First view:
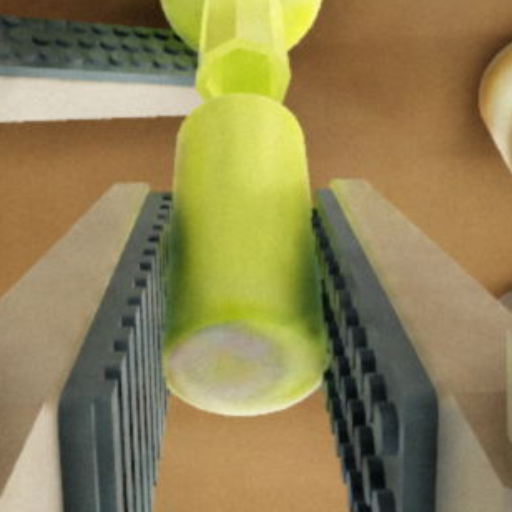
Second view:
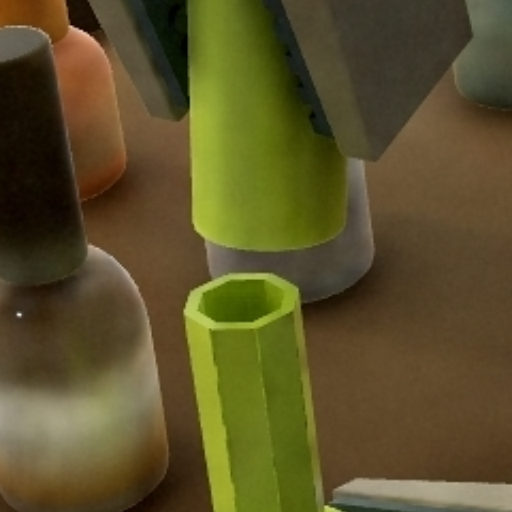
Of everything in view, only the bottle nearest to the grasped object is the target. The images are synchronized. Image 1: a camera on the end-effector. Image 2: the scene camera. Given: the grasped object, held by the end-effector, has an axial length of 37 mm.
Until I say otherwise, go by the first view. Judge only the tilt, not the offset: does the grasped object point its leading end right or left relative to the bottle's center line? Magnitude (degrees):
0°
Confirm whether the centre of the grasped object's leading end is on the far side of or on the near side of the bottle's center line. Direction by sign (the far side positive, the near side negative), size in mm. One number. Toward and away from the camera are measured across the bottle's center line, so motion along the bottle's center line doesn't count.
5.8
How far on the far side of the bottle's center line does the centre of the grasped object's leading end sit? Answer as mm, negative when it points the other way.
5.8
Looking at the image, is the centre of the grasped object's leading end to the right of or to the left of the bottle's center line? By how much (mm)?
Left, 0.5 mm
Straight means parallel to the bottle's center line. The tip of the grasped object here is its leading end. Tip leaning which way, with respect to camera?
Toward the camera.
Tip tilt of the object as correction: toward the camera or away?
As correction, the tip should be tilted 11° away from the camera.
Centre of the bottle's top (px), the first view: (242, 81)
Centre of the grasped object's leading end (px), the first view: (240, 141)
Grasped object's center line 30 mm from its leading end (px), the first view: (243, 317)
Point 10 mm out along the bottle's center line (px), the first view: (243, 113)
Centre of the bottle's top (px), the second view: (240, 300)
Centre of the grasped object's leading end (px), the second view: (269, 227)
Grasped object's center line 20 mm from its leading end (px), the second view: (268, 50)
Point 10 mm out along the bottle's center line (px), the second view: (228, 220)
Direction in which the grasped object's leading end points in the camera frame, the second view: [0.06, 0.93, 0.36]
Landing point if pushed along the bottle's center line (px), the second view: (276, 277)
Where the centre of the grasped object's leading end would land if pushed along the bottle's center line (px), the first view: (239, 120)
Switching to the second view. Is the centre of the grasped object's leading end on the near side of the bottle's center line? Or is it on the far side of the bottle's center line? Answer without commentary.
Far side
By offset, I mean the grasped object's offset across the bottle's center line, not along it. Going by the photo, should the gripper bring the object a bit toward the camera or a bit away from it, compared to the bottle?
A bit toward the camera, 4.0 mm.
